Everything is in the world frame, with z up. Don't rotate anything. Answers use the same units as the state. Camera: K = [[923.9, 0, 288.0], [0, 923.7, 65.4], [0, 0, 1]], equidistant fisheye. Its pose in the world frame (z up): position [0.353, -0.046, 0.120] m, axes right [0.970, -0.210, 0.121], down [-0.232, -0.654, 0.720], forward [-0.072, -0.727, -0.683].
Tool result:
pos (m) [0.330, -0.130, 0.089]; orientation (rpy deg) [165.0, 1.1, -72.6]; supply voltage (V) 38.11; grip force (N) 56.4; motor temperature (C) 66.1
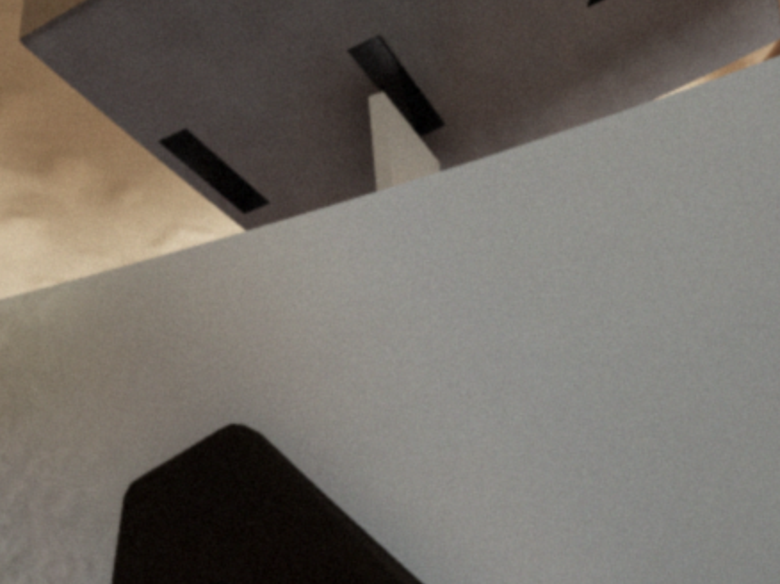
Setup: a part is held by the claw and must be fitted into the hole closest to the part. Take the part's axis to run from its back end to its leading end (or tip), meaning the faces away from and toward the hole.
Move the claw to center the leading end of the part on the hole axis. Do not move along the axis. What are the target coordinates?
[0.330, -0.121, 0.089]
